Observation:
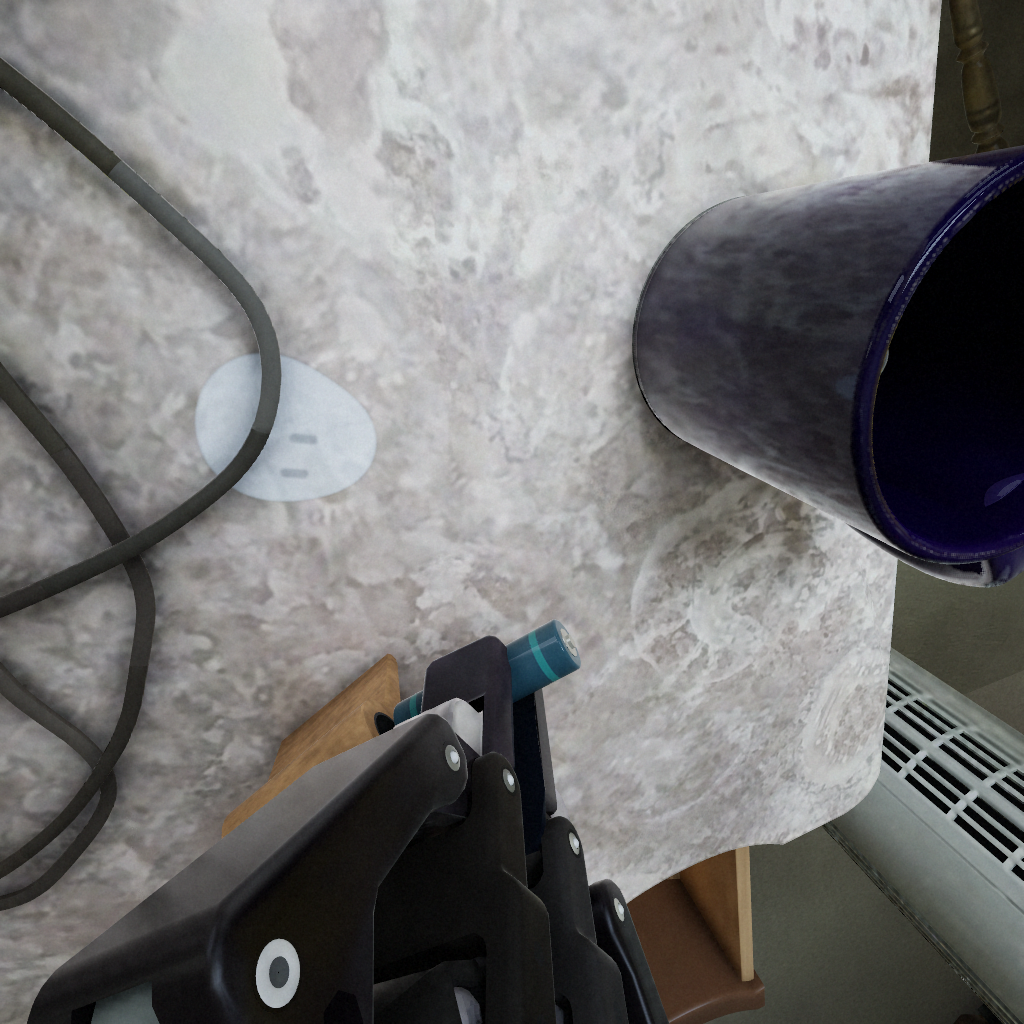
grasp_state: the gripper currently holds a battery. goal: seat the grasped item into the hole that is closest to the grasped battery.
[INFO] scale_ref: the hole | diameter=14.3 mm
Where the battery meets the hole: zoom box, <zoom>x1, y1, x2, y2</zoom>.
<zoom>290, 520, 580, 810</zoom>
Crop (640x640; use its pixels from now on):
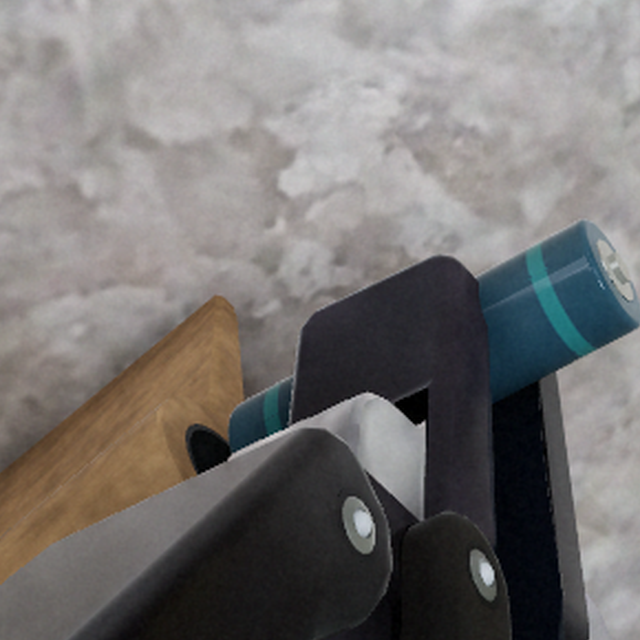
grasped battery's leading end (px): (258, 459)
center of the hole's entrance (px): (229, 478)
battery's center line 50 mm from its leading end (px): (619, 267)
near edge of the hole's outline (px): (212, 493)
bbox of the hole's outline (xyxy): [190, 429, 268, 529]
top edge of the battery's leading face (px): (231, 407)
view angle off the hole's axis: 70°
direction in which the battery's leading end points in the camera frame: [-0.84, 0.50, 0.20]

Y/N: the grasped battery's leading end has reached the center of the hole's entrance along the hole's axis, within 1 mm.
no
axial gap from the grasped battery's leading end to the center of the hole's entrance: 5 mm
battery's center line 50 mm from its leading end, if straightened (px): (580, 192)
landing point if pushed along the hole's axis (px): (225, 486)

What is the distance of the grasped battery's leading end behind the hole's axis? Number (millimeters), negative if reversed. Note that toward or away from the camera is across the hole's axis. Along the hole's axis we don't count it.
-3

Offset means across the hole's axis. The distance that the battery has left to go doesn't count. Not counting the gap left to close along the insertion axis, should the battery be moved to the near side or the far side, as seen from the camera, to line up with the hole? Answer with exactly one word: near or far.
far

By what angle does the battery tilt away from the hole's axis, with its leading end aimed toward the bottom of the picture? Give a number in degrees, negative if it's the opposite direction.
-11

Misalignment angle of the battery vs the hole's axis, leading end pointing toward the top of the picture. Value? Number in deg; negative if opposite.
11

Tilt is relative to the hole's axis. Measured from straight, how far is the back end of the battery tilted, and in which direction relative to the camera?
10°, toward the camera

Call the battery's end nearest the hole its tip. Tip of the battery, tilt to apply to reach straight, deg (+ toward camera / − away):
10°

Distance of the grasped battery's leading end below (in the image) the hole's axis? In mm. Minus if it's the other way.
0
